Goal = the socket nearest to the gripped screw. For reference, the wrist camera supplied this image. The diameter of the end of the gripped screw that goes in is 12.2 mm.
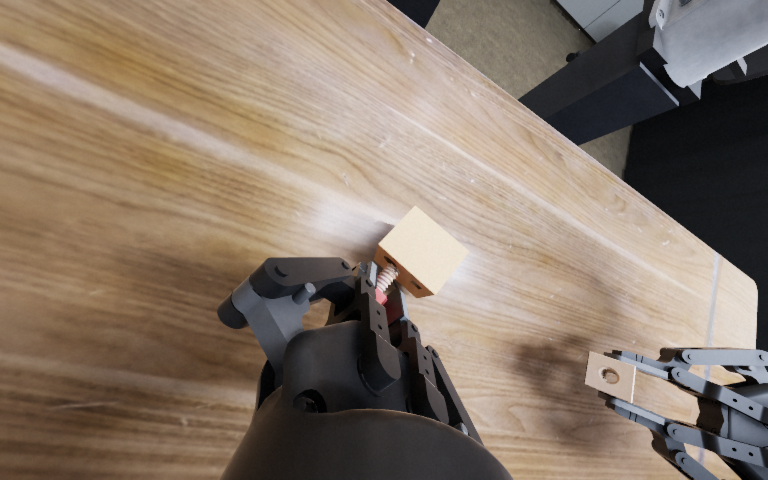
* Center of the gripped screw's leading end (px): [394, 267]
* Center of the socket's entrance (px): [390, 261]
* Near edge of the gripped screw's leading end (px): [396, 266]
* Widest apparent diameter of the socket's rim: 17 px
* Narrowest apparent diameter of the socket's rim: 4 px
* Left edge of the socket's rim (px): [383, 256]
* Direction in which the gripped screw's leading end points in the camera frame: [0.66, -0.70, 0.27]
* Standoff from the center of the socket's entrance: 1.1 mm
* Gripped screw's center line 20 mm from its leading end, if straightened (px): [377, 287]
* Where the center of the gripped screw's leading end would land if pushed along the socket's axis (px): [395, 266]
